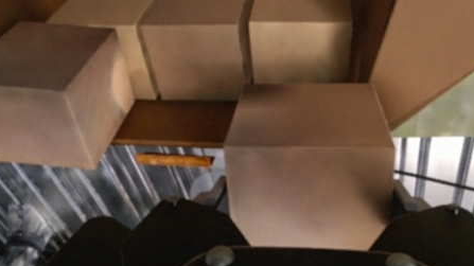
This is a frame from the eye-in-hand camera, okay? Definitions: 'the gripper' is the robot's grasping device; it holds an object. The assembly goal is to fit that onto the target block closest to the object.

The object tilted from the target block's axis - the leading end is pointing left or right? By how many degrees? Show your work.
Leading end at [307, 135]
50 mm back along its center line: [308, 204]
If it were straight, that would be at [305, 227]
The difference has a component of 1.4 px right
At about 2.55 px/mm, that's 1.4 / 2.55 = 0.5 mm
Its tail end leans asin(0.5 / 50) = 1° that way, so its leading end points left
Answer: 1 degree left

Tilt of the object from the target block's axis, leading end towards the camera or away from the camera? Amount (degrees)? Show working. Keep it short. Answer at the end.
If it were straight, the object would be seen about 47° from end-on
It's seen about 31° from end-on
Its tail end leans 47 - 31 = 16° towards the camera, so its leading end points away from the camera
Answer: 16 degrees away

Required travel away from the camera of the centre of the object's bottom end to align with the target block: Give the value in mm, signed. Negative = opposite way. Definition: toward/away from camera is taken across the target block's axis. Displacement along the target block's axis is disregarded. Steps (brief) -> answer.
Leading end at [307, 135], target block at [299, 64]
Gap along the axis ≈ 47.0 mm
Pushed straight on, it lands at [309, 76]
Its miss has a component of 12.4 px away from the camera
Scale that way ≈ 1.36 px/mm
Offset = 12.4 / 1.36 = 9.1 mm
Answer: -9.1
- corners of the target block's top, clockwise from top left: [248, 21], [352, 22], [344, 101], [254, 98]
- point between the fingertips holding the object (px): [308, 195]
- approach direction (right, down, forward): [0.10, -0.61, 0.79]
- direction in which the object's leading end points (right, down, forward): [0.09, -0.38, 0.92]
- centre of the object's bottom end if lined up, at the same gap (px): [296, 122]
